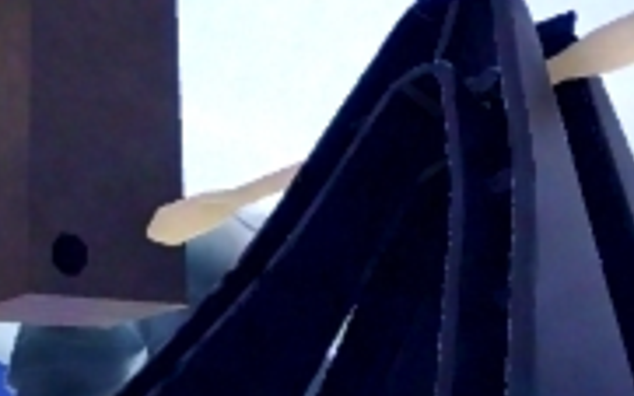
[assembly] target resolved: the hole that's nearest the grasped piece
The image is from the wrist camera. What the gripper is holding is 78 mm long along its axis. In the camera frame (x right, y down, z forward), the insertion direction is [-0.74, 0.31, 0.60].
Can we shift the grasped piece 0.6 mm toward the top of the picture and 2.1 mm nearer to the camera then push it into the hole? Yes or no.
No. Swing the grasped piece's back end 3 degrees toward the bottom of the picture and 2 degrees nearer to the camera, pivoting on its leading end. Then make that move, and guide it straight in.
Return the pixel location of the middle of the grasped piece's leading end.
(151, 232)
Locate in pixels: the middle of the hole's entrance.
(69, 254)
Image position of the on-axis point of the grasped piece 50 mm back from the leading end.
(463, 107)
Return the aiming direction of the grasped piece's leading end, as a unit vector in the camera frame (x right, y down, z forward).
[-0.75, 0.36, 0.56]
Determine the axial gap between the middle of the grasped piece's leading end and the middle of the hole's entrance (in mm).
14.1 mm
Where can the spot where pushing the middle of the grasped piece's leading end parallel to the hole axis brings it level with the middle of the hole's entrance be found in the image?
(83, 254)
